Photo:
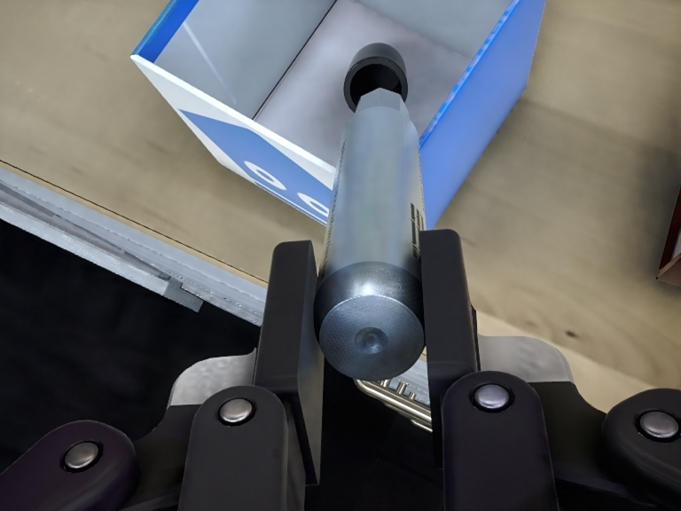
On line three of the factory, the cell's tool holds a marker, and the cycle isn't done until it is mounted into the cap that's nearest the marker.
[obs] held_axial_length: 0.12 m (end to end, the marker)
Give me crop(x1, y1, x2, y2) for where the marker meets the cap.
crop(300, 10, 460, 170)
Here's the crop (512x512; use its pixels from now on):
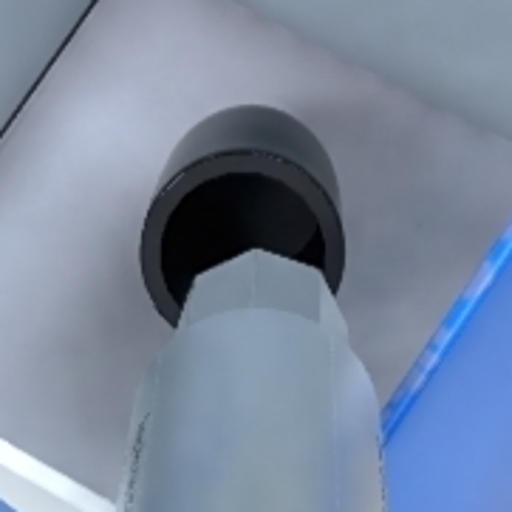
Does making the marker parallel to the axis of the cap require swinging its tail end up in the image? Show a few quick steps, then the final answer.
Leading end at (260, 333)
30 mm back along its center line: (254, 449)
If it were straight, that would be at (252, 424)
The difference has a component of 24.5 px down in the image
At about 11.64 px/mm, that's 24.5 / 11.64 = 2.1 mm
Its tail end leans asin(2.1 / 30) = 4° that way, so its leading end points up in the image
Answer: yes
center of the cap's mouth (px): (242, 255)
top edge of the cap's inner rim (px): (243, 170)
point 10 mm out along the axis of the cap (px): (239, 277)
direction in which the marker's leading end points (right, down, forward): [0.06, -0.48, 0.87]
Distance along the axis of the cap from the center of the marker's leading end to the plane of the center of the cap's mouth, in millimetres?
Unclear when looking along the axis: probably 25 to 53 mm. A look from the side would help.
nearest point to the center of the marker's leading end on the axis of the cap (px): (231, 339)
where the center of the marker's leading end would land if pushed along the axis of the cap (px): (267, 250)
